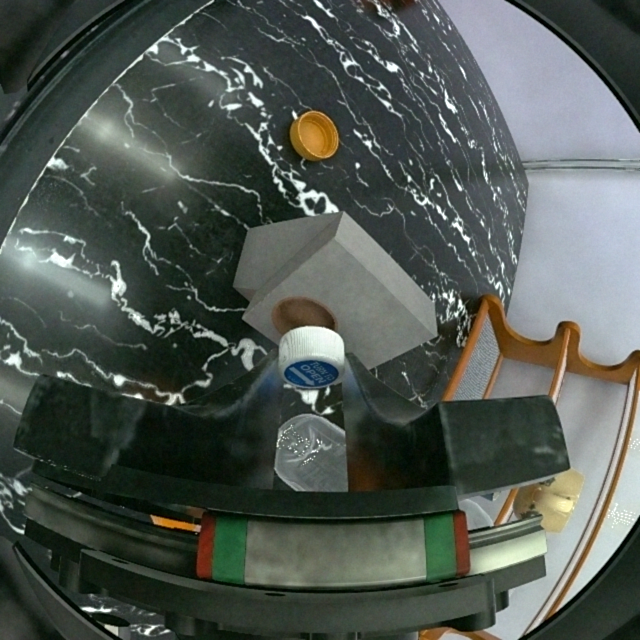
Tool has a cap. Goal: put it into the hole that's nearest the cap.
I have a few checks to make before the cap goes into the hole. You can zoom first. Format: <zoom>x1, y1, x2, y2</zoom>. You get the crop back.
<zoom>240, 250, 390, 400</zoom>
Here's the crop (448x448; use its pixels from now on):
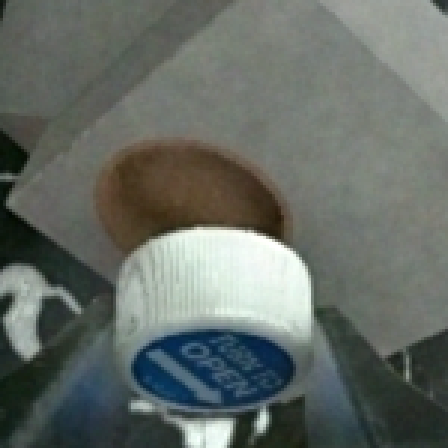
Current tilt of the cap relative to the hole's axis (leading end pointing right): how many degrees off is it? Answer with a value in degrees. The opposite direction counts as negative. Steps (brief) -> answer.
Leading end at (213, 285)
10 mm back along its center line: (213, 339)
If it were straight, that would be at (199, 334)
The difference has a component of 14.8 px right
At about 6.58 px/mm, that's 14.8 / 6.58 = 2.2 mm
Its rear end leans asin(2.2 / 10) = 13° that way, so its leading end points left
Answer: -13
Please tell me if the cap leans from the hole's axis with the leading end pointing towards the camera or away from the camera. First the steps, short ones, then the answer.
Leading end at (213, 285)
10 mm back along its center line: (213, 339)
If it were straight, that would be at (199, 334)
The difference has a component of 2.4 px away from the camera
At about 3.92 px/mm, that's 2.4 / 3.92 = 0.6 mm
Its rear end leans asin(0.6 / 10) = 3° that way, so its leading end points towards the camera
Answer: Towards
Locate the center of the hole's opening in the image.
(191, 218)
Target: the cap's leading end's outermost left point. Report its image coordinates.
(118, 274)
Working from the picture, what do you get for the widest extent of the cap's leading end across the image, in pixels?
191 px
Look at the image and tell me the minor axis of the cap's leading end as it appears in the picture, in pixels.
109 px
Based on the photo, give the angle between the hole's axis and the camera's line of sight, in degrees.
47°
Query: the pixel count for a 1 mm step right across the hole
6.0
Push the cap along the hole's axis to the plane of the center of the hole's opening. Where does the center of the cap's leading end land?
(228, 233)
